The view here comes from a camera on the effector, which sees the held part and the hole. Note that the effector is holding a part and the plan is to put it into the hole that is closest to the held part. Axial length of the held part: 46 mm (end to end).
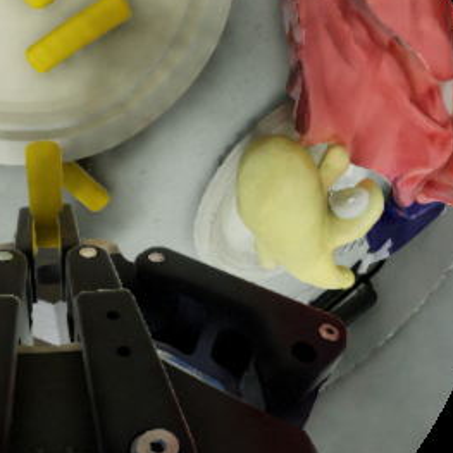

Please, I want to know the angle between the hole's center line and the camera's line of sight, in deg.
40.8

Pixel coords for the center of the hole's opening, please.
(51, 273)

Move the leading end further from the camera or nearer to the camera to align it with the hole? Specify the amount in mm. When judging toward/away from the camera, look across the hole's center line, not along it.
6.6 mm nearer

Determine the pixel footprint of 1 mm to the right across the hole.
2.3

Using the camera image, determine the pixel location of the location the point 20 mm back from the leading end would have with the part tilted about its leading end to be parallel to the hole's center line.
(42, 205)

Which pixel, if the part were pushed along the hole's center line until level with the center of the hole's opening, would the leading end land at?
(51, 262)

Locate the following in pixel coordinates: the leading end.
(48, 243)

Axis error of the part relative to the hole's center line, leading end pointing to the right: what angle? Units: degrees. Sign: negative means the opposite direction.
-3.6

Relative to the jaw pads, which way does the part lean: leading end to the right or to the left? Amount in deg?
0.6° right

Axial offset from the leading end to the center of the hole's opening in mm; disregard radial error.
12.1 mm

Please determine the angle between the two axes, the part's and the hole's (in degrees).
3.7
